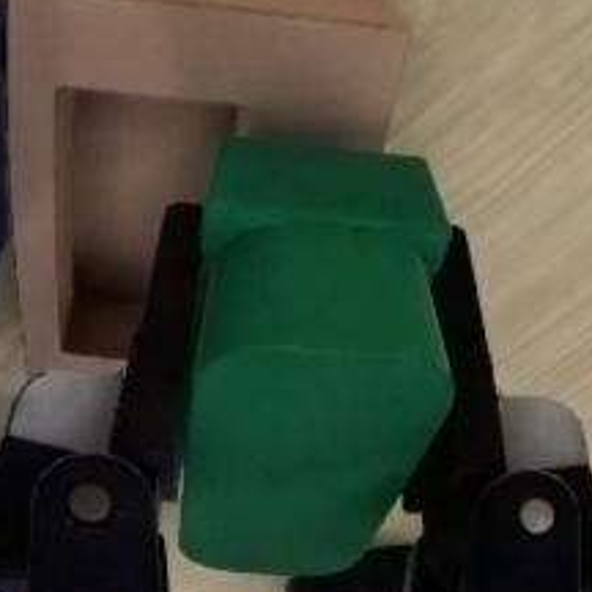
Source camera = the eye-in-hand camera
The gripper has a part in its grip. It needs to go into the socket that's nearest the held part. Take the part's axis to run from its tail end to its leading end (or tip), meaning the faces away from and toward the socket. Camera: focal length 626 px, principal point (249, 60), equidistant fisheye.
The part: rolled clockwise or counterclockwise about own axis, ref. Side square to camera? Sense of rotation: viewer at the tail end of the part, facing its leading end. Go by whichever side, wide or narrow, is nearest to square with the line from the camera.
Clockwise
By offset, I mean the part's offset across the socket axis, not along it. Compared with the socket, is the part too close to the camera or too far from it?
Too far
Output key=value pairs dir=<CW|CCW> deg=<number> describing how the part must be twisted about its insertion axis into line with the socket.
dir=CW deg=2
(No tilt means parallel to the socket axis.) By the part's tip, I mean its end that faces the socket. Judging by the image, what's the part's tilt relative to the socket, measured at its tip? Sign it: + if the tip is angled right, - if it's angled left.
7°
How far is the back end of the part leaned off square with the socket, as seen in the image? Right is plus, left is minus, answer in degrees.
-7°
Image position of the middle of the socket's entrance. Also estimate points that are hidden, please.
(141, 249)
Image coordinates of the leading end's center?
(294, 301)
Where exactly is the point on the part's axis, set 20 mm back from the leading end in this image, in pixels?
(294, 390)
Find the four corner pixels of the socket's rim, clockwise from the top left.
(53, 84), (252, 105), (211, 366), (60, 352)
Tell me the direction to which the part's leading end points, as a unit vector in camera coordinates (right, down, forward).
[0.05, -0.36, 0.93]
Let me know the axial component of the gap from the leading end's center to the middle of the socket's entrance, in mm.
13.7
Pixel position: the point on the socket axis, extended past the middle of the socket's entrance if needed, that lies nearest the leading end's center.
(135, 298)
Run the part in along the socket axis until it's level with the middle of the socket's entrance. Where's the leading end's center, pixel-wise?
(285, 252)
